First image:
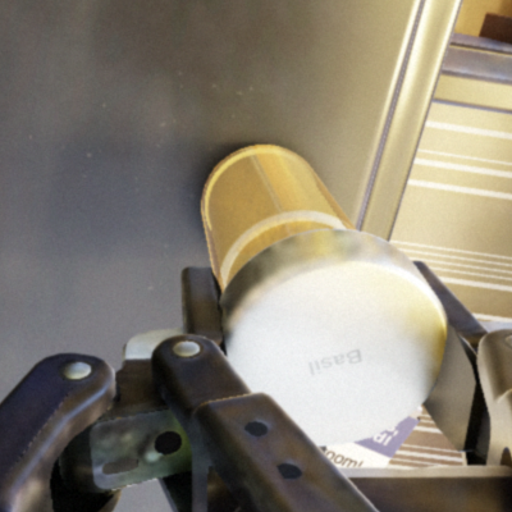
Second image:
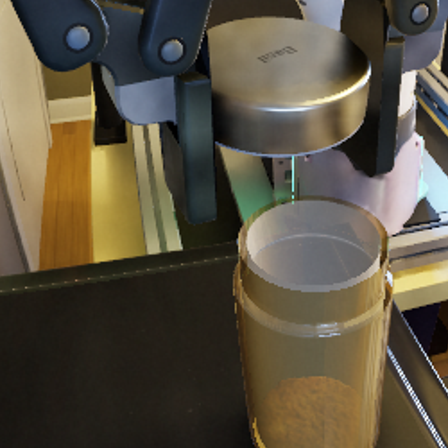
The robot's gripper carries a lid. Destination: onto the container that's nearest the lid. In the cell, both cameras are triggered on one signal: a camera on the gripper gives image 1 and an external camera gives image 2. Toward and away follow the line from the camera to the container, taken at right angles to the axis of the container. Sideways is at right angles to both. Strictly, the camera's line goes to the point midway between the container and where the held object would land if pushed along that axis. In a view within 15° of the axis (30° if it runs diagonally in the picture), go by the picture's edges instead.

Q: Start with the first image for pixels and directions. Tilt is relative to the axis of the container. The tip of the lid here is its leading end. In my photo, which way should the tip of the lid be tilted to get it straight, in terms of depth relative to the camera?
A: Away from the camera
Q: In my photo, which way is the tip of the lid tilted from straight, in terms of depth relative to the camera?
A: Toward the camera
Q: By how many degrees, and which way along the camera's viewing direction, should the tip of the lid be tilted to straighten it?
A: 4° away from the camera
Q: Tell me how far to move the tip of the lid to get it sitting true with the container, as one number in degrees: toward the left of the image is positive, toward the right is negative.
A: 2°
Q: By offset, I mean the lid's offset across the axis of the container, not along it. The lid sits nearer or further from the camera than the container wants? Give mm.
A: Nearer, 14.4 mm.
